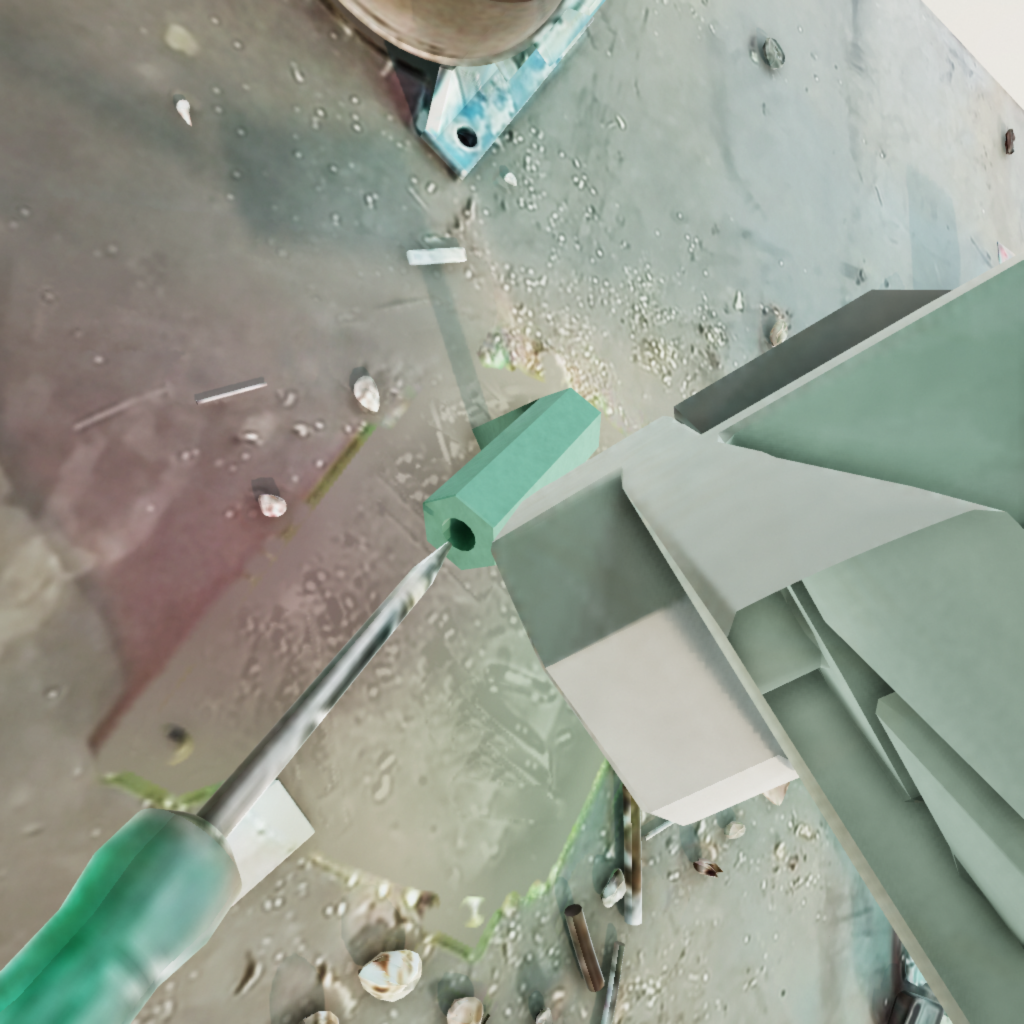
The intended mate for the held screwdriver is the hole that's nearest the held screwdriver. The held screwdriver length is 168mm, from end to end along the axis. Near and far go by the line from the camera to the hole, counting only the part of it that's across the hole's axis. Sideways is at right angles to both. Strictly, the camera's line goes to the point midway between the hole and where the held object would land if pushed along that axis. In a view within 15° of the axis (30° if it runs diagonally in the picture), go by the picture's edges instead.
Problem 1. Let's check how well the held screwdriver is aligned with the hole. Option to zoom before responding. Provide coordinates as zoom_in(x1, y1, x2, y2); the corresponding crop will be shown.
zoom_in(370, 500, 500, 630)
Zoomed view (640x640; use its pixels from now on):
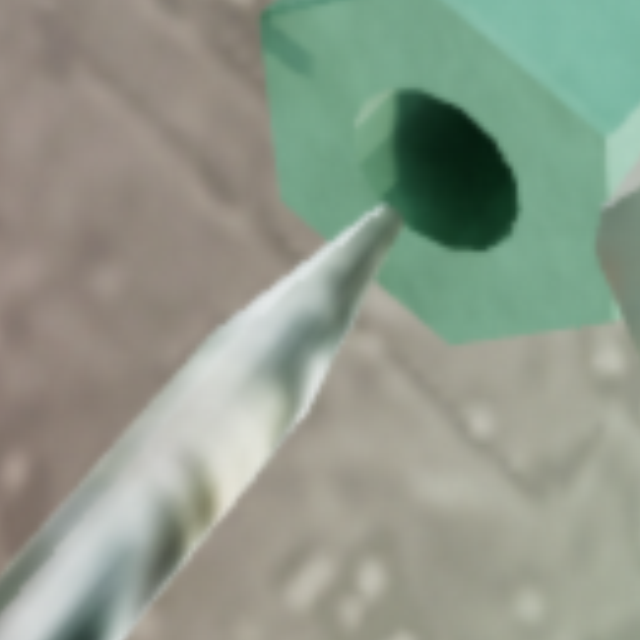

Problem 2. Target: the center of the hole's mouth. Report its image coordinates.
[435, 171]

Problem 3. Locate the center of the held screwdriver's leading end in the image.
[388, 219]

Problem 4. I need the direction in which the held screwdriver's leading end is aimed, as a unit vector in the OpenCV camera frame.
[0.33, -0.45, 0.83]

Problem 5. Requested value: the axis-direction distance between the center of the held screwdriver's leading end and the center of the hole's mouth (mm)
4

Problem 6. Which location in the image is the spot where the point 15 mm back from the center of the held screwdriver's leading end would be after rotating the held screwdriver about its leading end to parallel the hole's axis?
[200, 409]

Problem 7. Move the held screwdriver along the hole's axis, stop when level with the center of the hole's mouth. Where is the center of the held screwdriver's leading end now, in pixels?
[433, 173]

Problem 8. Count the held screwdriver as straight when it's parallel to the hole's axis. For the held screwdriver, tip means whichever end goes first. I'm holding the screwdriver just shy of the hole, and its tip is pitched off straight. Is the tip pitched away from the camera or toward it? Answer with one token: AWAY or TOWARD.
AWAY

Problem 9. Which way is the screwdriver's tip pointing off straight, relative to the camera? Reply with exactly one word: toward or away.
away

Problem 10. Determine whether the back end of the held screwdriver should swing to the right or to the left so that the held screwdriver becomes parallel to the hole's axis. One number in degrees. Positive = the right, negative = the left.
-3

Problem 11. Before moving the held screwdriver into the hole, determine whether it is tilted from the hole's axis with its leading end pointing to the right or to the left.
left

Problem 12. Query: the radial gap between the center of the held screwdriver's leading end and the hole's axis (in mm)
0
